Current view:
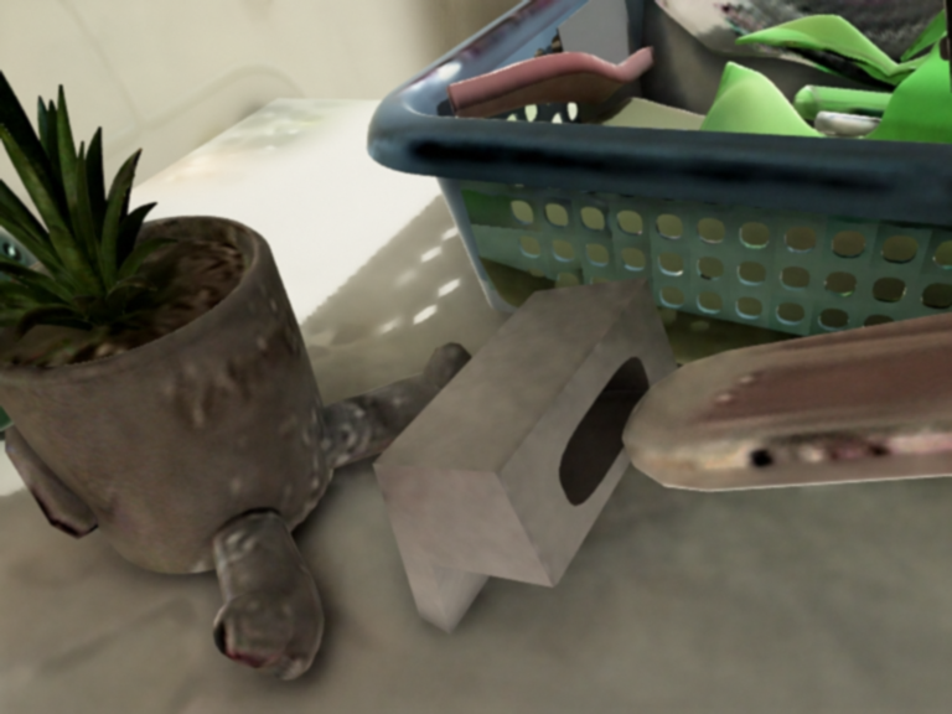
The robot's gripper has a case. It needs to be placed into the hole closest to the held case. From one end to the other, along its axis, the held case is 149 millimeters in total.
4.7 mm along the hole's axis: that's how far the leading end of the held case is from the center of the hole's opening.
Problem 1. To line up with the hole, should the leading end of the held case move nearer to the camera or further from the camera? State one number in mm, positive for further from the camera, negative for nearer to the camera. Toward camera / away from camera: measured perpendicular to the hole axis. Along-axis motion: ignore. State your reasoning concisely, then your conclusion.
Leading end at x=630, y=426, hole at x=608, y=426
Gap along the axis ≈ 4.7 mm
Pushed straight in, it lands at x=608, y=425
Its miss has a component of 0.4 px further from the camera
Scale that way ≈ 2.77 px/mm
Offset = 0.4 / 2.77 = 0.1 mm
=> -0.1
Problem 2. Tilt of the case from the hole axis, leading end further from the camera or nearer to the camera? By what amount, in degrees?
nearer, 5°
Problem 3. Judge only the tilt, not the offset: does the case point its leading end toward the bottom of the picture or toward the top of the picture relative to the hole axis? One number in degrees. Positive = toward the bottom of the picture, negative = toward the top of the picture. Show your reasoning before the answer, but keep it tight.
Leading end at x=630, y=426
30 mm back along its center line: x=802, y=404
If it were straight, that would be at x=800, y=428
The difference has a component of 24.1 px toward the top of the picture
At about 6.28 px/mm, that's 24.1 / 6.28 = 3.8 mm
Its tail end leans asin(3.8 / 30) = 7° that way, so its leading end points toward the bottom of the picture
=> 7
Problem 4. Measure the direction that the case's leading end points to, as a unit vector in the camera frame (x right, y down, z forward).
[-0.81, 0.17, 0.57]
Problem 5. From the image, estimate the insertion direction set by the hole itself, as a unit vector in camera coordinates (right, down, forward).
[-0.75, 0.05, 0.66]
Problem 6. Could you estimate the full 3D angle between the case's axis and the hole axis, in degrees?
9°
